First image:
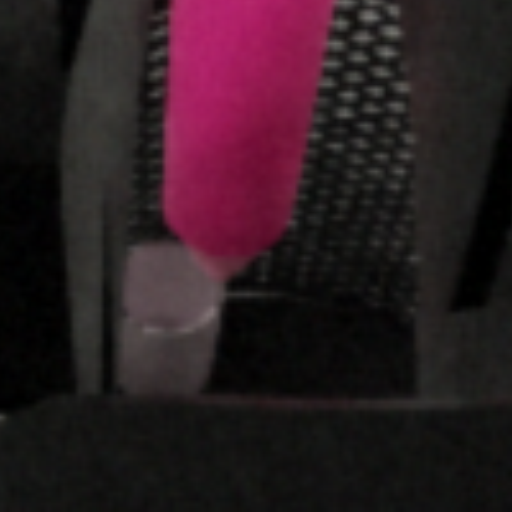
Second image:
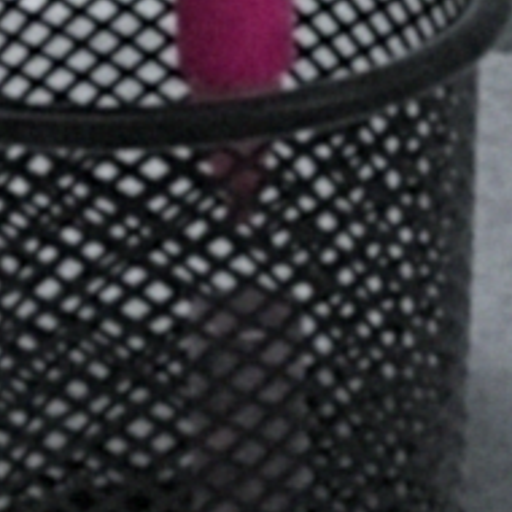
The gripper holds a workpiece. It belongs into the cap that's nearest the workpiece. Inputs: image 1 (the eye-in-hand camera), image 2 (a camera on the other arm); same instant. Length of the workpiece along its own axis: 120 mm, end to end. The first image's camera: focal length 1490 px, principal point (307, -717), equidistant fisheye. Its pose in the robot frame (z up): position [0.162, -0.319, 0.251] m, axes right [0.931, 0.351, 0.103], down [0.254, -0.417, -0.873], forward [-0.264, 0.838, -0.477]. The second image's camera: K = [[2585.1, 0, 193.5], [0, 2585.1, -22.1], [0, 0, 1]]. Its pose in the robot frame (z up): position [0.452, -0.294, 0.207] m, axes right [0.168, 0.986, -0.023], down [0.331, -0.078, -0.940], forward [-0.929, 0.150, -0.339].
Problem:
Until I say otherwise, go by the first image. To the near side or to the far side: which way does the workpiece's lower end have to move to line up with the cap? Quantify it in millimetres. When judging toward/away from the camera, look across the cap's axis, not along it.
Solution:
Far side, 4.1 mm
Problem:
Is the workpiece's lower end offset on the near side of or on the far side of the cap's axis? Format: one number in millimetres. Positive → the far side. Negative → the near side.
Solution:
-4.1
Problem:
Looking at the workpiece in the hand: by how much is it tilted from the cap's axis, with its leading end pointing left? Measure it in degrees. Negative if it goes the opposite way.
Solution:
-1
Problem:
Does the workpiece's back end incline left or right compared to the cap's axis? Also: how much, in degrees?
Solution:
Left, 1 degree
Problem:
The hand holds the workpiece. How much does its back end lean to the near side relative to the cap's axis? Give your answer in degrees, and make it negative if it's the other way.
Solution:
0
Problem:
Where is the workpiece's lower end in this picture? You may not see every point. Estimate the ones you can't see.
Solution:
(218, 271)
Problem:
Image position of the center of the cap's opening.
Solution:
(167, 286)
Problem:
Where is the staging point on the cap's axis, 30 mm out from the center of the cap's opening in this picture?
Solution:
(174, 201)
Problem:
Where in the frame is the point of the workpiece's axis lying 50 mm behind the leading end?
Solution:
(240, 96)
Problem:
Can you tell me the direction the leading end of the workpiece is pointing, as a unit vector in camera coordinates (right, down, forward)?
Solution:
[-0.09, 0.87, 0.48]
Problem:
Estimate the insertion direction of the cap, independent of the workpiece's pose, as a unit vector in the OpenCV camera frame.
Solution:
[-0.10, 0.87, 0.48]
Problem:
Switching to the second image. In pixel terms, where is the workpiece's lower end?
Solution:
(240, 220)
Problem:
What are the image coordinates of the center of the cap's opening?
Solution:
(245, 310)
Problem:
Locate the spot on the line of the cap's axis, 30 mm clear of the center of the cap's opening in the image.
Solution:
(242, 112)
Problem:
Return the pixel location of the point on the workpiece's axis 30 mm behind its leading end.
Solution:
(233, 11)
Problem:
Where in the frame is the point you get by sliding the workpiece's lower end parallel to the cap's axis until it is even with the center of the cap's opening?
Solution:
(242, 337)
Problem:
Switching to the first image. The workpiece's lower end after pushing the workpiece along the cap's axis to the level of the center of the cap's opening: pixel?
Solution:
(211, 317)
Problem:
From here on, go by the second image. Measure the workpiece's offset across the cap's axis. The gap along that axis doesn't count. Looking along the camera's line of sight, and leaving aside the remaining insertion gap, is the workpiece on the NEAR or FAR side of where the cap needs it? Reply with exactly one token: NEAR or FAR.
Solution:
NEAR
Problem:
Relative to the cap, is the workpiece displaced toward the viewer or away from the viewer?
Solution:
Toward the viewer
